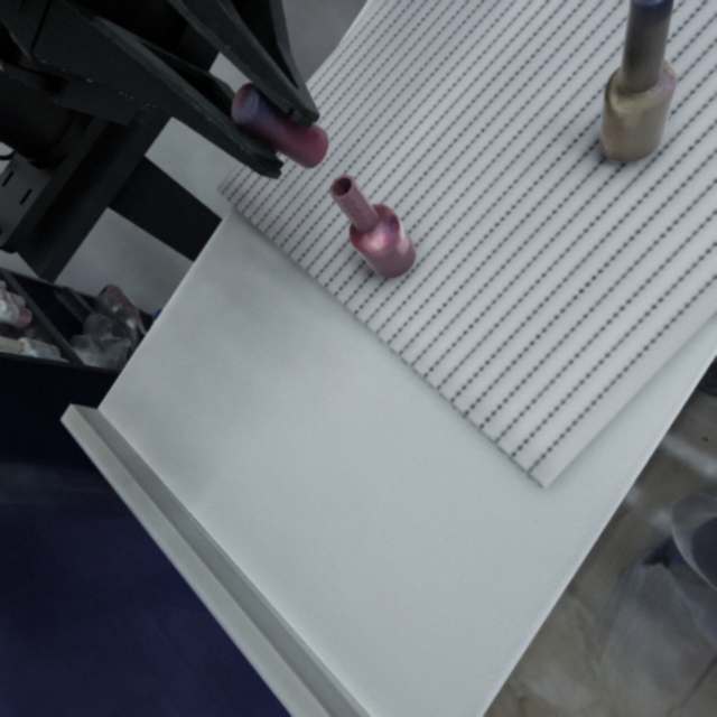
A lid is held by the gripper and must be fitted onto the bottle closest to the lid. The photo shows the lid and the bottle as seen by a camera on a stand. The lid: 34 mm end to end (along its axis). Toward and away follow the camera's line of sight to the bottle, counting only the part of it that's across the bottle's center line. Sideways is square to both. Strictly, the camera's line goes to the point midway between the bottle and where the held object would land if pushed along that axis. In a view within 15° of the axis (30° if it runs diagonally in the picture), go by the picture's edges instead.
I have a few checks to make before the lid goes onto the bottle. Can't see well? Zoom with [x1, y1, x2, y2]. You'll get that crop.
[180, 40, 420, 280]
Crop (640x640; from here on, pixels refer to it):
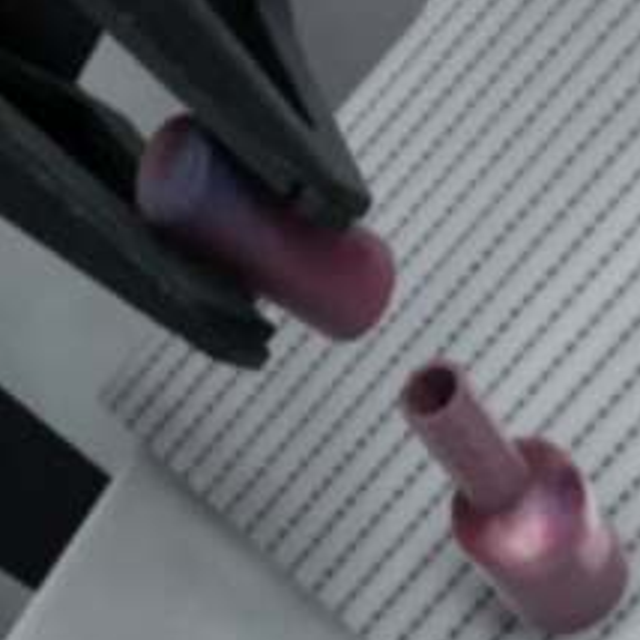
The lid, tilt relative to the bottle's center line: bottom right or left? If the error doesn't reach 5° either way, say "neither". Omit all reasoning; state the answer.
right
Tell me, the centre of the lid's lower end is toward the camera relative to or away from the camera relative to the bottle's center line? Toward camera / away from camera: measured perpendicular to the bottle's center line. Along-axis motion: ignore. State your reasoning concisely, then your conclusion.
Bottom at (357, 290), bottle at (431, 391)
Gap along the axis ≈ 27.2 mm
Pushed straight on, it lands at (437, 402)
Its miss has a component of 12.2 px toward the camera
Scale that way ≈ 4.63 px/mm
Offset = 12.2 / 4.63 = 2.6 mm
Answer: toward
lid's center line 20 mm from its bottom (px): (251, 222)
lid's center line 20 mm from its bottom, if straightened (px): (283, 187)
